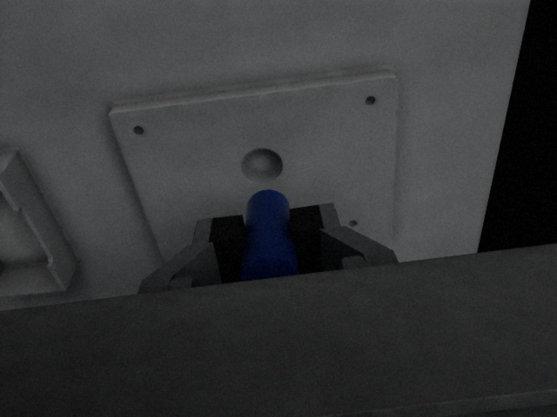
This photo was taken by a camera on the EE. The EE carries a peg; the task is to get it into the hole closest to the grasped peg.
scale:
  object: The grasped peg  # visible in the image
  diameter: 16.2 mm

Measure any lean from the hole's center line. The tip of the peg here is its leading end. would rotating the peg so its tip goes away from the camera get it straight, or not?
no
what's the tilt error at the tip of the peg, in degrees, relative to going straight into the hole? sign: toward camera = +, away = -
-15°
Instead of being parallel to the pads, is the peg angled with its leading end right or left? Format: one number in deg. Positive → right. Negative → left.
0
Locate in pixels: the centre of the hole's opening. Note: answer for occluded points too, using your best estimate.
[261, 166]
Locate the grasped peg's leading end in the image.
[268, 209]
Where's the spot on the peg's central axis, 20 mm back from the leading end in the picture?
[268, 234]
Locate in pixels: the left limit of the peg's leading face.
[246, 210]
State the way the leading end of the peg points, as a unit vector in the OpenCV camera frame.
[-0.03, -0.40, 0.91]
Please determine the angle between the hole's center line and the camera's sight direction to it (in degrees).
33°
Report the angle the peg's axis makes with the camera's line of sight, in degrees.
24°
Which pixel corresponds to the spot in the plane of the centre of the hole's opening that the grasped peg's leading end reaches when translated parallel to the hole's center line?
[265, 167]
